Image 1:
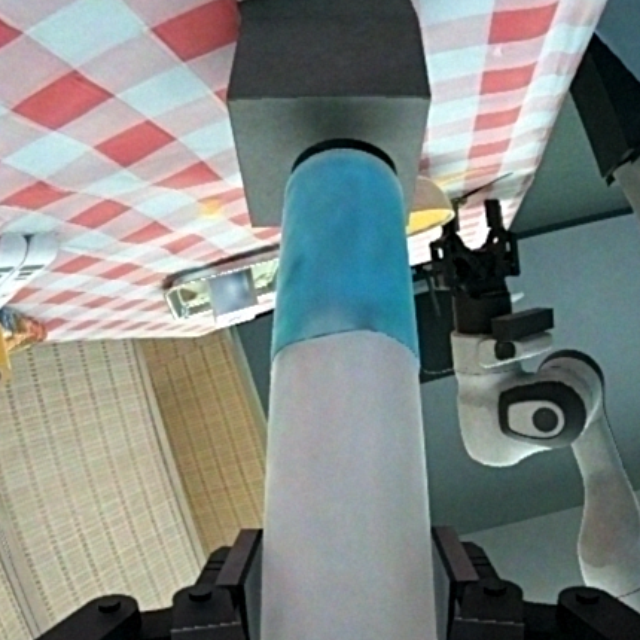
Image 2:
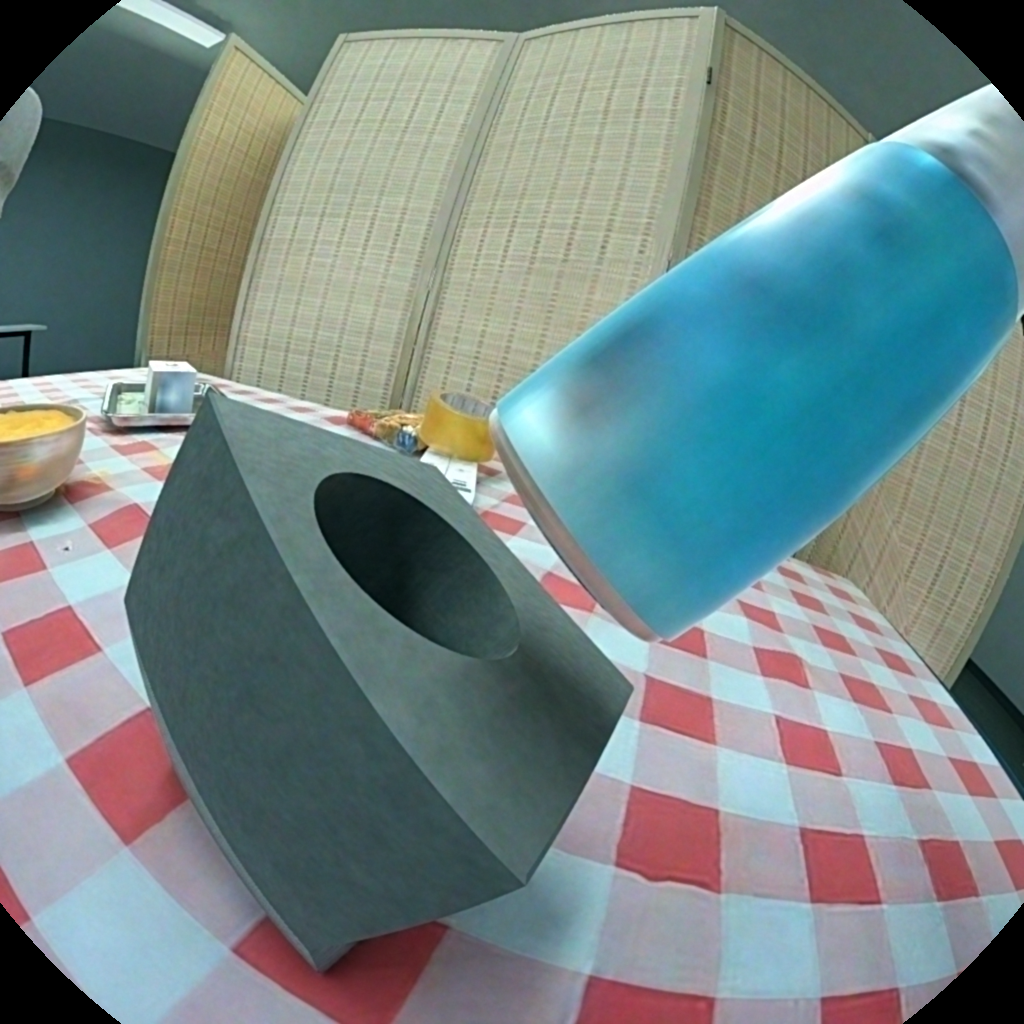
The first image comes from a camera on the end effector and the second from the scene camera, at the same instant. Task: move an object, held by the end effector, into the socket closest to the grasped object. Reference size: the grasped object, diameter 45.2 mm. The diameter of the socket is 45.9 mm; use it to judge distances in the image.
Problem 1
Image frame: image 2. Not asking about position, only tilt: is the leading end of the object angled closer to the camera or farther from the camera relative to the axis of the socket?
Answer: farther
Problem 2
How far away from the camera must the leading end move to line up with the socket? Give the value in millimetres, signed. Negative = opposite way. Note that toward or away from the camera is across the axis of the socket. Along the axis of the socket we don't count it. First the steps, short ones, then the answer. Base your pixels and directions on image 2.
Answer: Image 2: leading end at (571, 529), socket at (425, 556)
Image 1: leading end at (343, 190), socket at (343, 175)
Let g be the gap along the axis, d the offset away from image 2's camera, and s the offset to the right in image 2
s ≈ 14.8 mm
In image 2 it looks 17.9 mm out along the axis: 0.92 g + 0.4 d - 0.04 s = 17.9
In image 1 it looks -0.2 mm across the axis (right is positive): -0.95 d - 0.31 s = -0.2
Solving: g = 22.1 mm, d = -4.6 mm
Final answer: +4.6
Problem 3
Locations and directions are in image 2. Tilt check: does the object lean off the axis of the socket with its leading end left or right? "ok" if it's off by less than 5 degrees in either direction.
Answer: left
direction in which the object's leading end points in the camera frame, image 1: [-0.02, -0.91, 0.42]
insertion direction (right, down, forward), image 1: [-0.02, -0.97, 0.26]
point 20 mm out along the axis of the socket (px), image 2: (498, 474)
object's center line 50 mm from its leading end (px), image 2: (811, 346)
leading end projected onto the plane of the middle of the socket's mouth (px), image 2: (479, 622)
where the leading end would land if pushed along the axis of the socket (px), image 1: (342, 151)
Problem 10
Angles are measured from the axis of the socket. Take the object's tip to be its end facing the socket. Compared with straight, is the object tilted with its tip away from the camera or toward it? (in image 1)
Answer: It's tilted with its tip away from the camera.
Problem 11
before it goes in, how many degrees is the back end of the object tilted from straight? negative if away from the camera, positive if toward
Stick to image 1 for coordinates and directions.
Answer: +10°
